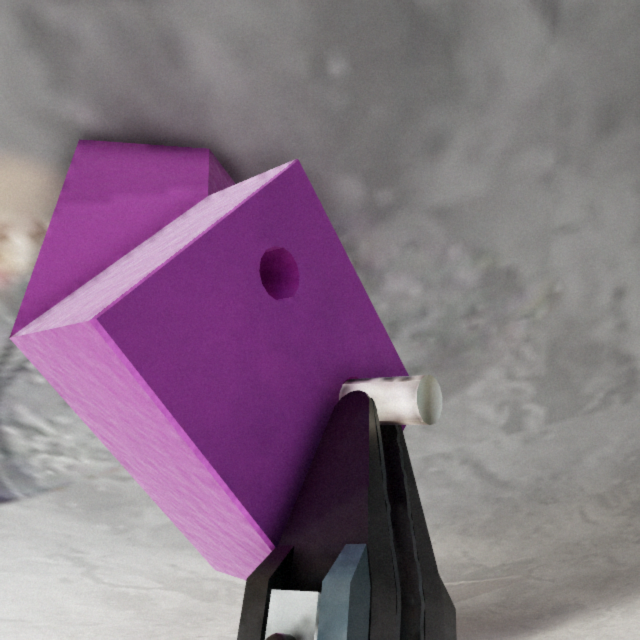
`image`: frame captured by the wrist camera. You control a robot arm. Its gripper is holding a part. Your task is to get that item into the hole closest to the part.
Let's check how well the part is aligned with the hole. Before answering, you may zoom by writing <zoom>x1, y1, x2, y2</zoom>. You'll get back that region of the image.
<zoom>280, 300, 440, 460</zoom>
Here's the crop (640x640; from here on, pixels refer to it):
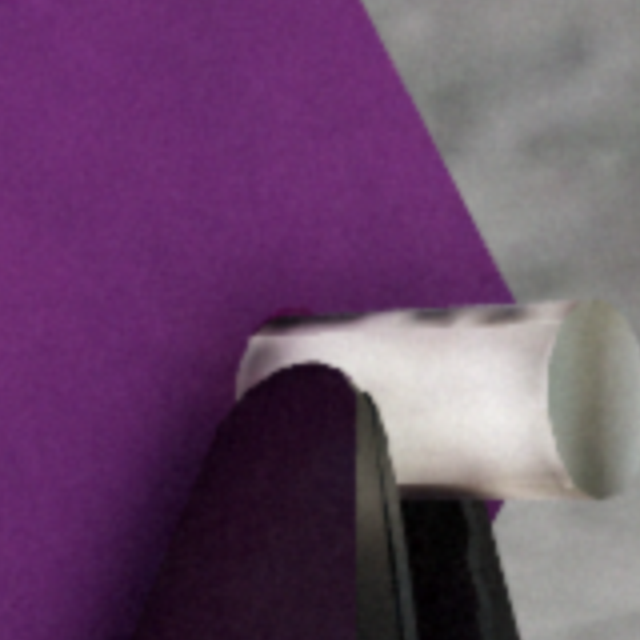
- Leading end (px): [292, 404]
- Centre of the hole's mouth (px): [297, 404]
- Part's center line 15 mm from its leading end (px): [548, 400]
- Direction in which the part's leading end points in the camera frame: [-0.74, 0.12, 0.66]
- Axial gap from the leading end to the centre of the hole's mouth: 2 mm
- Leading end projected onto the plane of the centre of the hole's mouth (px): [268, 404]
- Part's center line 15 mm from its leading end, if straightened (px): [551, 404]
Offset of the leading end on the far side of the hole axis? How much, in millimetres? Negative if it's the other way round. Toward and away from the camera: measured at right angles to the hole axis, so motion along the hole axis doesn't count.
-2
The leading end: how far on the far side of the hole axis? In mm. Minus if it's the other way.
-2
